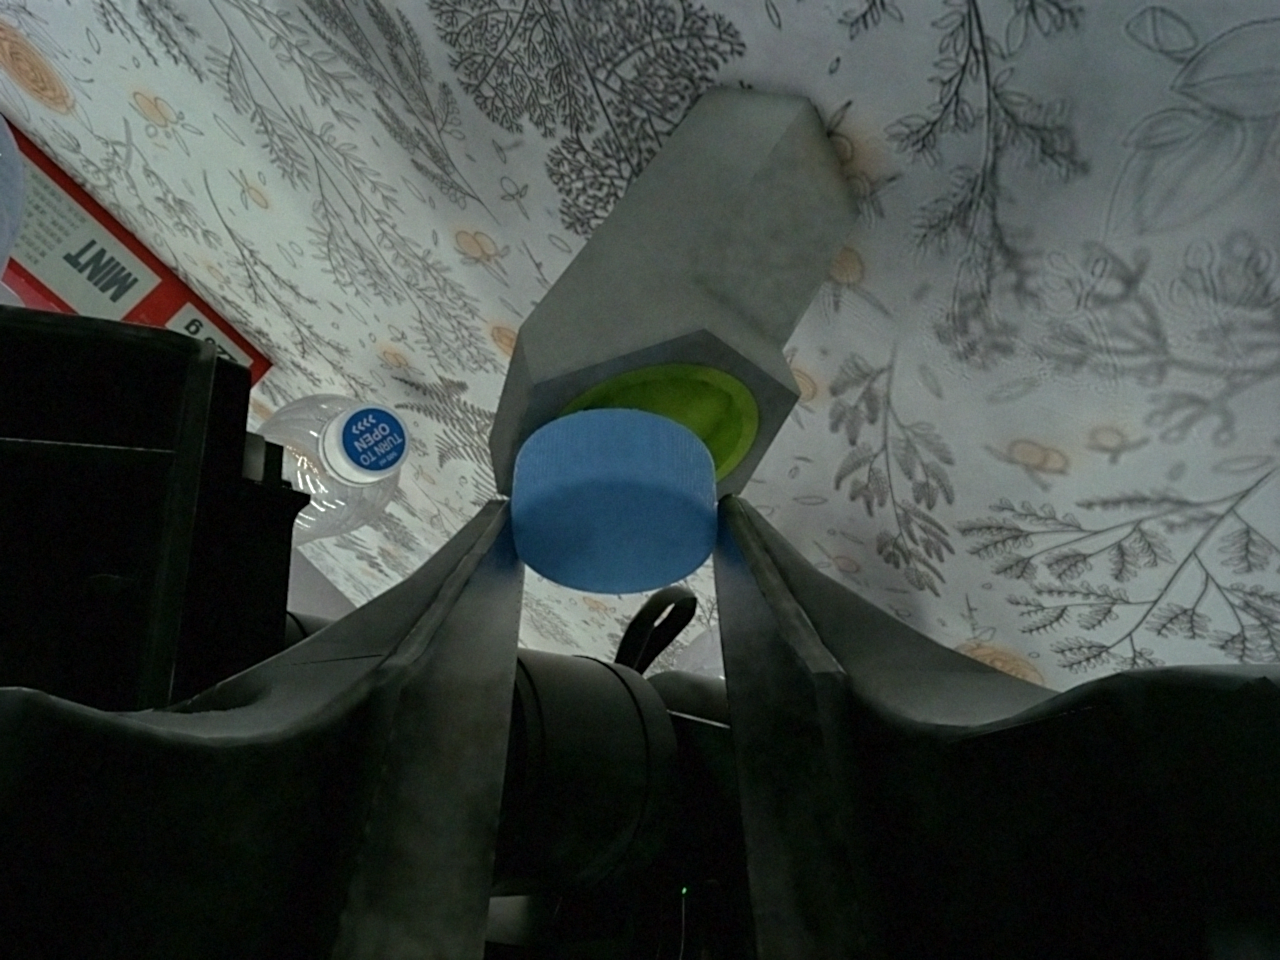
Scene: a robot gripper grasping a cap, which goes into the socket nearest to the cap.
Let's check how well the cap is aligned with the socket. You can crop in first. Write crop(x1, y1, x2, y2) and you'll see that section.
crop(210, 60, 810, 660)
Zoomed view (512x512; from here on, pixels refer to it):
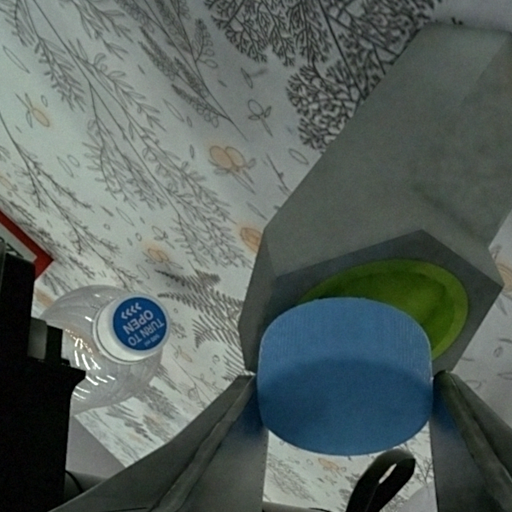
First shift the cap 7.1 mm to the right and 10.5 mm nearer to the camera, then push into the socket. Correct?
No. That move goes the wrong way. Tilt the cap's tail end 13 deg to the right and 3 deg further from the camera, pivoting on its leading end. Shift the cap 7.1 mm to the right and 10.5 mm further from the camera. Then slide it straight in.
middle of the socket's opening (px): (375, 329)
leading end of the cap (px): (345, 353)
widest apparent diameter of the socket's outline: 166 px
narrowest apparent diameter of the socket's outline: 102 px
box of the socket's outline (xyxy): [293, 270, 454, 380]
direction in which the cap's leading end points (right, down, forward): [0.00, -0.79, 0.62]
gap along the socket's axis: 11.5 mm
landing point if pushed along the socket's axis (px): (333, 308)
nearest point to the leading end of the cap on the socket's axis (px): (388, 372)
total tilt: 13 deg
